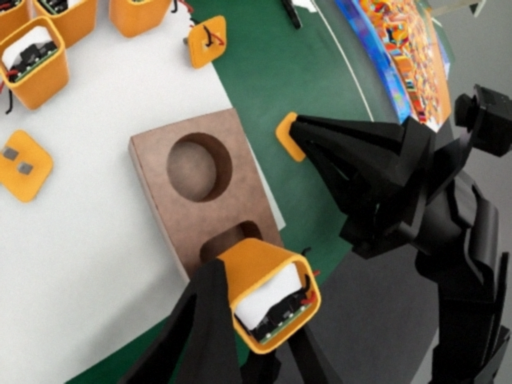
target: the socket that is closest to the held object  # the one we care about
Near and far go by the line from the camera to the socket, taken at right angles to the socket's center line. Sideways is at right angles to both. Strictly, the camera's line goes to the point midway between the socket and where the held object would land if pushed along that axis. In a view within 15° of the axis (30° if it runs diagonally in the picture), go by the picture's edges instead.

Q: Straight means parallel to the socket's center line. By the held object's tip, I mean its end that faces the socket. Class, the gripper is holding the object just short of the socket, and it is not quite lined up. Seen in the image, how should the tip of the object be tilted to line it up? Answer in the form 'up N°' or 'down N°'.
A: down 7°
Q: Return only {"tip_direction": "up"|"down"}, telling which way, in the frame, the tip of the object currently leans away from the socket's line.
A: {"tip_direction": "up"}
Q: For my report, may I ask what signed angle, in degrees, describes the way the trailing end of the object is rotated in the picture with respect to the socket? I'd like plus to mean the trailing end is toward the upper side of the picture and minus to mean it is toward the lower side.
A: -7°
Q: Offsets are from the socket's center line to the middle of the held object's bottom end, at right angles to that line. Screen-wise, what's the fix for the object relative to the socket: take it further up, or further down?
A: Take it further up on the screen.
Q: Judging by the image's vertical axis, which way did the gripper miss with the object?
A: Down
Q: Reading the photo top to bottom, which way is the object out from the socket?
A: Toward the bottom
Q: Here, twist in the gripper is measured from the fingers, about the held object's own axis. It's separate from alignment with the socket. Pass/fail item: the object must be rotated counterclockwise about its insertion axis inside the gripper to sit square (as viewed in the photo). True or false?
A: True
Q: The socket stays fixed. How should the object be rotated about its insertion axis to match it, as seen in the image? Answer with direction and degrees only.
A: clockwise 7 degrees
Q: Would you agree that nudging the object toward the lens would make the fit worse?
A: Yes
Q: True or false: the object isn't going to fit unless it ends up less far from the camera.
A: False
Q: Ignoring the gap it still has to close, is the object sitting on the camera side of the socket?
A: Yes
